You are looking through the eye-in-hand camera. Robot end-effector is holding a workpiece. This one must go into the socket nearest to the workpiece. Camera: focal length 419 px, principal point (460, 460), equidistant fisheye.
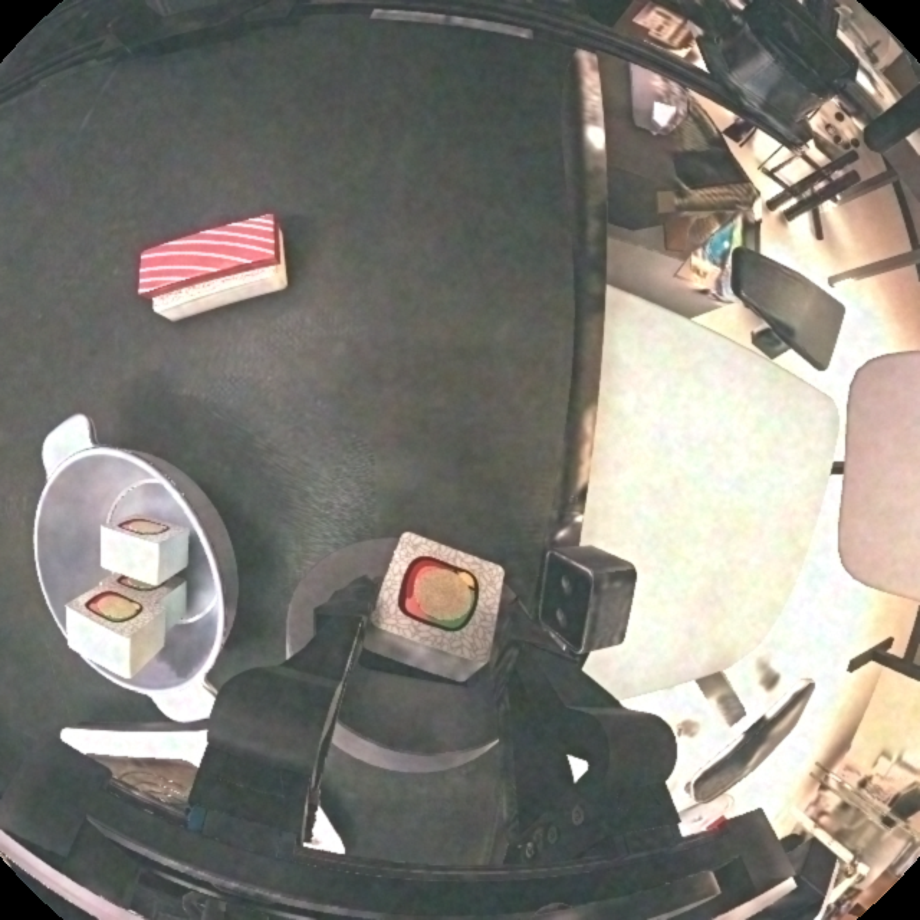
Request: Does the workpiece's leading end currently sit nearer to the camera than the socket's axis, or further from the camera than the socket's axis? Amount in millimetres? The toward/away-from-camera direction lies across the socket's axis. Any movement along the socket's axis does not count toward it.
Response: 0 mm
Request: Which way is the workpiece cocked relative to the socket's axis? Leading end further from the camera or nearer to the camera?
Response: further
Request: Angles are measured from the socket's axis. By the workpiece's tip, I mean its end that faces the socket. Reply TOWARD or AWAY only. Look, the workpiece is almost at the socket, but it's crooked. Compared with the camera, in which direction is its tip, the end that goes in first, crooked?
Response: AWAY
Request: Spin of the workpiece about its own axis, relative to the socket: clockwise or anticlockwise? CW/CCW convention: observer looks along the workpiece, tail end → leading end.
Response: clockwise
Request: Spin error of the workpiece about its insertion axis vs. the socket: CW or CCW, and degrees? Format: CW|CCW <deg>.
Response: CW 9
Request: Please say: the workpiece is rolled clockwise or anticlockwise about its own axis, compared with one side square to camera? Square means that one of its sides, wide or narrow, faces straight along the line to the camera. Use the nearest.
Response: anticlockwise
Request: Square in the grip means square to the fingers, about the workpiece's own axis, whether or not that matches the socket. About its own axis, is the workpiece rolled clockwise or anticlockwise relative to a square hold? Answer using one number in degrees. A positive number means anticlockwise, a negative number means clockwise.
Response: -8
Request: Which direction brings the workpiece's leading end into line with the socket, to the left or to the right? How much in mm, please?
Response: 0 mm
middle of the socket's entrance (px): (422, 629)
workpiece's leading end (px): (426, 620)
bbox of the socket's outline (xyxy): [355, 574, 478, 688]
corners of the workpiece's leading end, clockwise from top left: (392, 561), (485, 595), (466, 684), (358, 647)
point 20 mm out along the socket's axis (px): (436, 596)
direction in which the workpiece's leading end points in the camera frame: [-0.30, 0.70, 0.65]
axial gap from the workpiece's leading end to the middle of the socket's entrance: 6 mm
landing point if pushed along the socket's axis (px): (422, 629)
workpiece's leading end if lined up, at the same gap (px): (425, 620)
